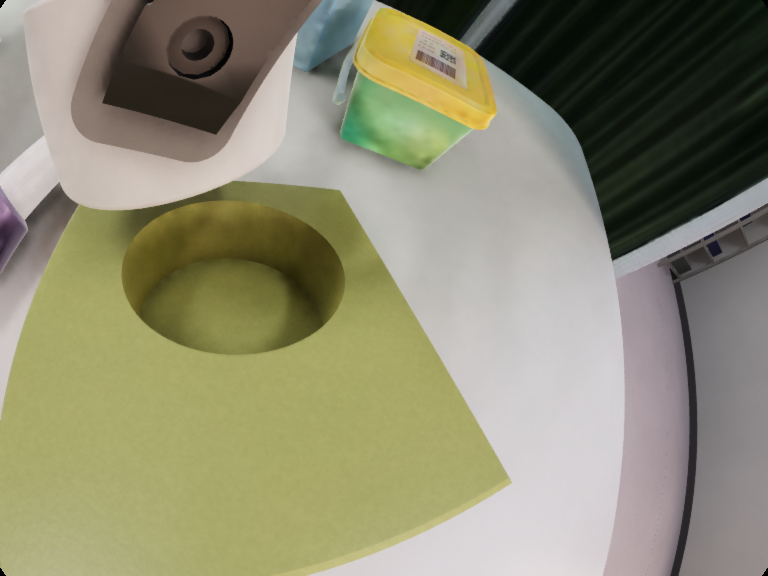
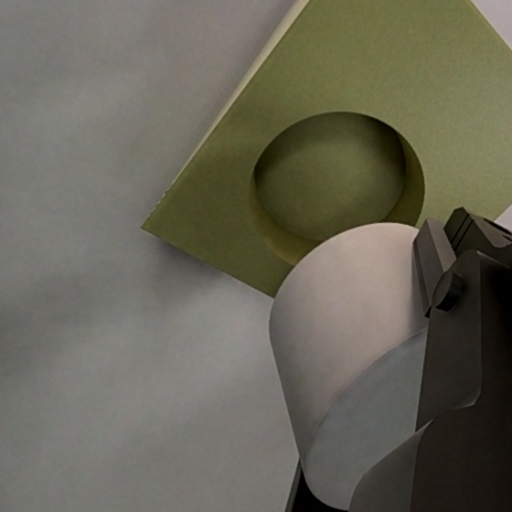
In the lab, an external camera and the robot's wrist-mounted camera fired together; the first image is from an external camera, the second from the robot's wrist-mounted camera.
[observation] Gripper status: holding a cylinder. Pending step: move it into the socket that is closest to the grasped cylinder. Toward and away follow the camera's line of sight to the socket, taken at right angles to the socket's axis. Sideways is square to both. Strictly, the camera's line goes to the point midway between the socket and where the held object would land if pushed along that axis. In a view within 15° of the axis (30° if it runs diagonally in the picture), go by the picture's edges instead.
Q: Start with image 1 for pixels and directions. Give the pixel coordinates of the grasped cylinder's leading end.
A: (170, 138)
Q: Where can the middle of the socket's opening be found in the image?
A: (234, 258)
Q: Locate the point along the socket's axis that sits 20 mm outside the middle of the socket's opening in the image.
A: (244, 180)
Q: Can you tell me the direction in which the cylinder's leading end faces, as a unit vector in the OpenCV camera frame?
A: [-0.24, 0.62, 0.75]
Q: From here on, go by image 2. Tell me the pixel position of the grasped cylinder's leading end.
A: (364, 305)
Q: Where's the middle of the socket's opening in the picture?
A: (340, 200)
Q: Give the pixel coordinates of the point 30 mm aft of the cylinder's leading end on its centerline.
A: (417, 392)
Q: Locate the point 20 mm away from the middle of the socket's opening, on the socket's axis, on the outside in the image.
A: (349, 231)
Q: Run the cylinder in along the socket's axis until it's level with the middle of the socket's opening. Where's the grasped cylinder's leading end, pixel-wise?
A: (352, 260)
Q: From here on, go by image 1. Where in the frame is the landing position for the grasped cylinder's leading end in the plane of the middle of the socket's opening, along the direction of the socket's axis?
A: (168, 222)
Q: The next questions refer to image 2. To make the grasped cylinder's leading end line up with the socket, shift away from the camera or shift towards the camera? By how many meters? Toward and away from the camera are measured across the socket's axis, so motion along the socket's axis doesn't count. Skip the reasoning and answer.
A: towards, 0.0229 m
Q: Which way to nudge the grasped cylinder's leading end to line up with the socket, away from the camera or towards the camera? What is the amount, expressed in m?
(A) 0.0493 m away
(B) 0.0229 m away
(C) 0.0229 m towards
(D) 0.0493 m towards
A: C
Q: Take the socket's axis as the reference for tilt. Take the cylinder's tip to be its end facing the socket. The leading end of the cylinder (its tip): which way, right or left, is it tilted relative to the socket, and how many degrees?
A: Left, 12°
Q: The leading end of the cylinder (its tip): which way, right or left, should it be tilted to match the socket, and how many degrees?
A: Right, 12°
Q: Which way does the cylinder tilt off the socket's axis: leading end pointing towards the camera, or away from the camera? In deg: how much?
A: towards, 4 degrees
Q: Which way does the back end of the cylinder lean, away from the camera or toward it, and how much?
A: Away from the camera, 4 degrees.
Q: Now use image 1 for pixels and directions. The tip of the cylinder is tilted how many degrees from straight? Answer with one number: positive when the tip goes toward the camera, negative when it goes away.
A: -7°
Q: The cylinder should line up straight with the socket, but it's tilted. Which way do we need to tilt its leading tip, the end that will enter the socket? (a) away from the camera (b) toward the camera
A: b
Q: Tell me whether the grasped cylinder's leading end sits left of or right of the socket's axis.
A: left
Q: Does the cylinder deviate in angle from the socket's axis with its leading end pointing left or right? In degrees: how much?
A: right, 10 degrees
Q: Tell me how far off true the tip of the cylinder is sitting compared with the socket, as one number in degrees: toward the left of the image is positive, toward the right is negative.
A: -10°
